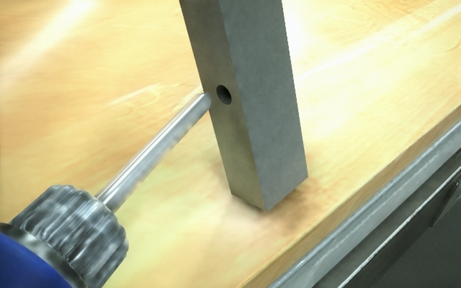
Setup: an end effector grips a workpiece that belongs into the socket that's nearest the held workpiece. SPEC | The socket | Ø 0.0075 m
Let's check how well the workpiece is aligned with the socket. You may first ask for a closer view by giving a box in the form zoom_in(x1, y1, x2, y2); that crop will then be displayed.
zoom_in(120, 40, 280, 200)
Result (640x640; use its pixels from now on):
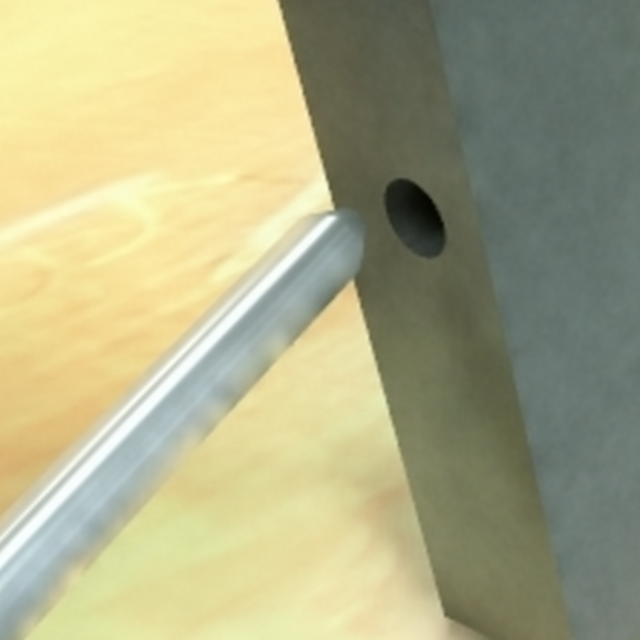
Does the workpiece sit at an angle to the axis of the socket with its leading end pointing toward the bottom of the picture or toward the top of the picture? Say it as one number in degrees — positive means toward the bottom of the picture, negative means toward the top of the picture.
-11
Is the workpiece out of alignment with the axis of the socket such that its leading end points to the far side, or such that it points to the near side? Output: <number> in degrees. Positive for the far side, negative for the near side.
15
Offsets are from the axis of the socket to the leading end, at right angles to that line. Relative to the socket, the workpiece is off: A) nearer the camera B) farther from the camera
A
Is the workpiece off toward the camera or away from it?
toward
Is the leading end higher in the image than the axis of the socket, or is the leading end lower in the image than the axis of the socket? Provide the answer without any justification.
Higher
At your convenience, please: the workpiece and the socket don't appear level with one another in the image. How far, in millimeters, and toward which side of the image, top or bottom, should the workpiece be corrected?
Toward the bottom, 2.3 mm
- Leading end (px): [350, 223]
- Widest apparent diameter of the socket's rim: 88 px
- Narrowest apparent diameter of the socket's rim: 48 px
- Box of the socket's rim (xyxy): [384, 178, 445, 258]
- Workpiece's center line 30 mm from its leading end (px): [142, 436]
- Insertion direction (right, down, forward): [0.71, -0.48, 0.51]
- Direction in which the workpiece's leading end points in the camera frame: [0.45, -0.57, 0.69]
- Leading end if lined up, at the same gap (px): [354, 254]
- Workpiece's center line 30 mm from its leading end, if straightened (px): [46, 397]
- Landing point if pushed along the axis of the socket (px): [411, 188]
